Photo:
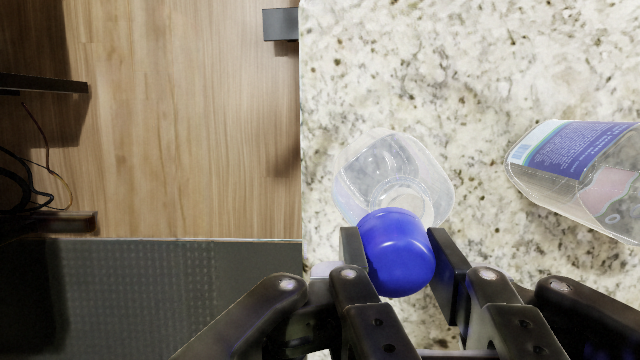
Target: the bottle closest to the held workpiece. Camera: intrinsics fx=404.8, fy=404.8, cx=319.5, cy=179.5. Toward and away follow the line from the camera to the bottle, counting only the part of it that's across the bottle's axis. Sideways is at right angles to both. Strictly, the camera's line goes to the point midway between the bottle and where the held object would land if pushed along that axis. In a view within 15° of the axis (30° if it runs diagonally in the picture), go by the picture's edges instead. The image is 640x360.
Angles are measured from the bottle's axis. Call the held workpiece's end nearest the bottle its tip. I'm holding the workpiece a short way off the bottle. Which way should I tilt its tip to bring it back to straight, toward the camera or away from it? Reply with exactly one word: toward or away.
away

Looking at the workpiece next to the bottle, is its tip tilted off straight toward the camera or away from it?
Its tip is tilted off toward the camera.

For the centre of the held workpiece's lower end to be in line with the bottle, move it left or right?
right

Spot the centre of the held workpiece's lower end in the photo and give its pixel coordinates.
[388, 236]

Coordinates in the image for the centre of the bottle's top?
[407, 216]

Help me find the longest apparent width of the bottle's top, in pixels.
54 px

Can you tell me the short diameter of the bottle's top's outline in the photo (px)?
51 px

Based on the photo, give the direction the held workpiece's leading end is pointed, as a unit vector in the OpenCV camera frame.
[-0.01, -0.48, 0.87]

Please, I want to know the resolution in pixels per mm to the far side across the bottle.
2.1

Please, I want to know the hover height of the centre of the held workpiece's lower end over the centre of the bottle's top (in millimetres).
22.0 mm

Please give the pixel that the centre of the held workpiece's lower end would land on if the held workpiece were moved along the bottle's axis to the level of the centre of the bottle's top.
[383, 223]

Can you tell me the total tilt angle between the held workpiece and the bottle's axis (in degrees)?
20.2 degrees
